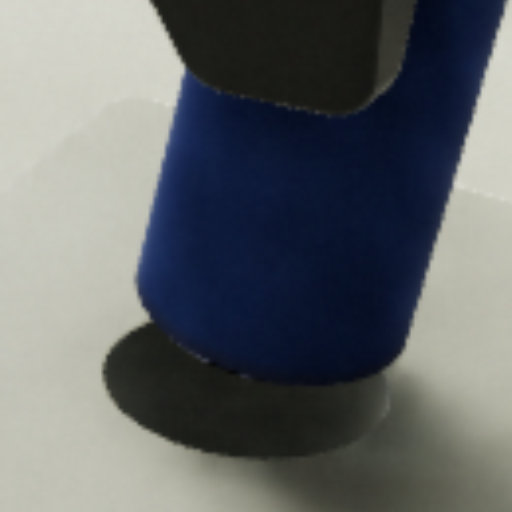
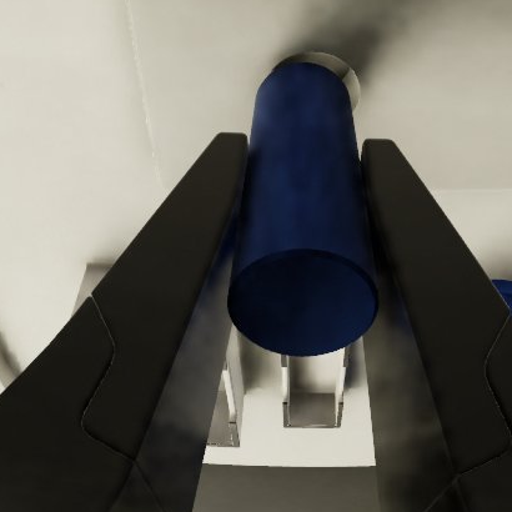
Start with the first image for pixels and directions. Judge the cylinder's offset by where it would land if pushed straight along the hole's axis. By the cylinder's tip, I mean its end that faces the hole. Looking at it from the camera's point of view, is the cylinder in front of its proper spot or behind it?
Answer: behind

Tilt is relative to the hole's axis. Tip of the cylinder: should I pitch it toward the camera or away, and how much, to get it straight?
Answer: Toward, 3°

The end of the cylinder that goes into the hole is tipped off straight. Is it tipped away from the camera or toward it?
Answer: away

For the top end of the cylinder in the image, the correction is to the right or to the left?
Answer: left

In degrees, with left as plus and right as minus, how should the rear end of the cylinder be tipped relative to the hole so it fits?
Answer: +7°

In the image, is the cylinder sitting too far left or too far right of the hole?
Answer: Right

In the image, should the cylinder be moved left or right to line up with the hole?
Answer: Left

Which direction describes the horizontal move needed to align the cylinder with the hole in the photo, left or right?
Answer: Left
